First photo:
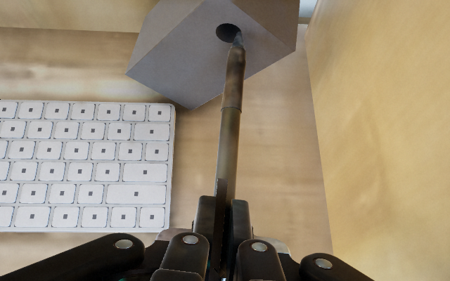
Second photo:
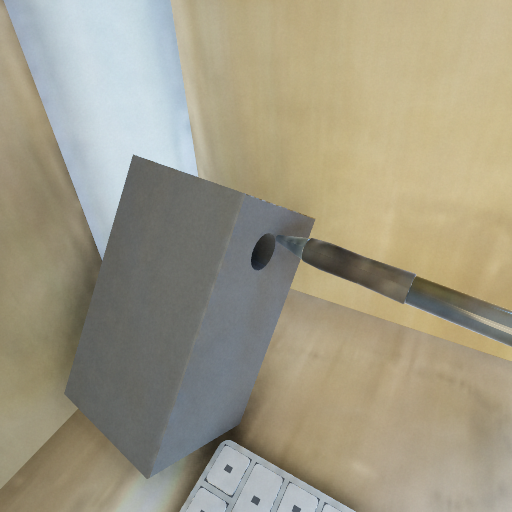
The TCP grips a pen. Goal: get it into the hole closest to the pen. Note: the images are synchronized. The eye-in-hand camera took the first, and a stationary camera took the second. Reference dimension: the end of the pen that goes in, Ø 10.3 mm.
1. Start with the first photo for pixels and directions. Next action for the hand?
Swing the pen's rear end 4° left and 2° toward the camera, pivoting on its leading end. Shift the pen 5.7 mm left and 4.3 mm away from the camera. Then guide it straight in.
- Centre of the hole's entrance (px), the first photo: (228, 33)
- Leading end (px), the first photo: (239, 32)
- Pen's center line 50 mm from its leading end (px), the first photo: (232, 112)
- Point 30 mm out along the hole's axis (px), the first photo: (220, 76)
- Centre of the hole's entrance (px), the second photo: (263, 251)
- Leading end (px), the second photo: (276, 237)
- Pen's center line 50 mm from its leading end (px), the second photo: (410, 289)
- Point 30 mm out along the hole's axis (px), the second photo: (334, 283)
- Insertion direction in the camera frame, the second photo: [-0.79, -0.36, 0.50]
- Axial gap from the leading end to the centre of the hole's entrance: 2.0 mm
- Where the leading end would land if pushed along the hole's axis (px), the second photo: (272, 236)
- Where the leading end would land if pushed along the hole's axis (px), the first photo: (239, 30)
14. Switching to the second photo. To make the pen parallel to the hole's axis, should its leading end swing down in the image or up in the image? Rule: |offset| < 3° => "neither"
neither
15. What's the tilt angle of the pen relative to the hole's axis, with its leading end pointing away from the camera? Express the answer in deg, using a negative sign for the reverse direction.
-5
